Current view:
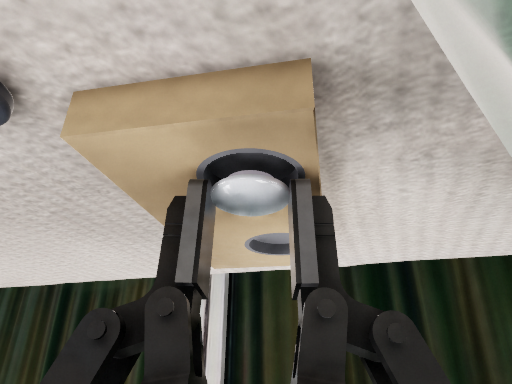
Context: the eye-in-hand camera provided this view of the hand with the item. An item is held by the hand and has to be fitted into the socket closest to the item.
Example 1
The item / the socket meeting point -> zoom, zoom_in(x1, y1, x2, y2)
zoom_in(150, 110, 310, 270)
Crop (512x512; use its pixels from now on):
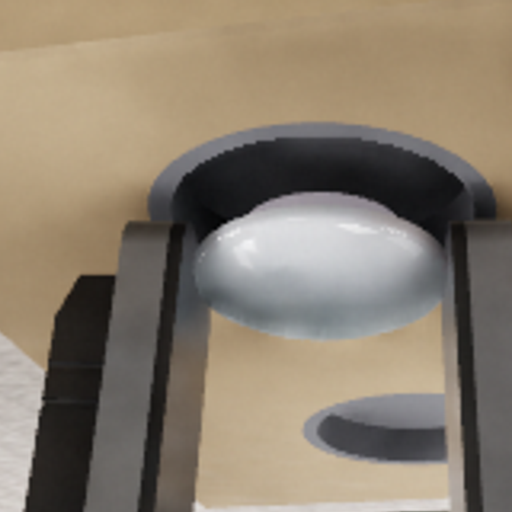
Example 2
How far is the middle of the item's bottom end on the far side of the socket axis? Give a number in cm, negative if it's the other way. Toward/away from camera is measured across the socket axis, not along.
0.3
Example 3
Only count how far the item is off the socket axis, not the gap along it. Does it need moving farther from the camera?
No.
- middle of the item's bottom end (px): (322, 236)
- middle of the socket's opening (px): (322, 218)
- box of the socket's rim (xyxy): [171, 136, 473, 283]
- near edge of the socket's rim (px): (324, 136)
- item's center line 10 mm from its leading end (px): (321, 313)
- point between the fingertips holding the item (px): (320, 309)
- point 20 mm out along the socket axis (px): (319, 384)
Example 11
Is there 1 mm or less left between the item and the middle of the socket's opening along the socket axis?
yes
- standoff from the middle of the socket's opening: 0.0 cm
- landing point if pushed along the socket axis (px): (322, 232)
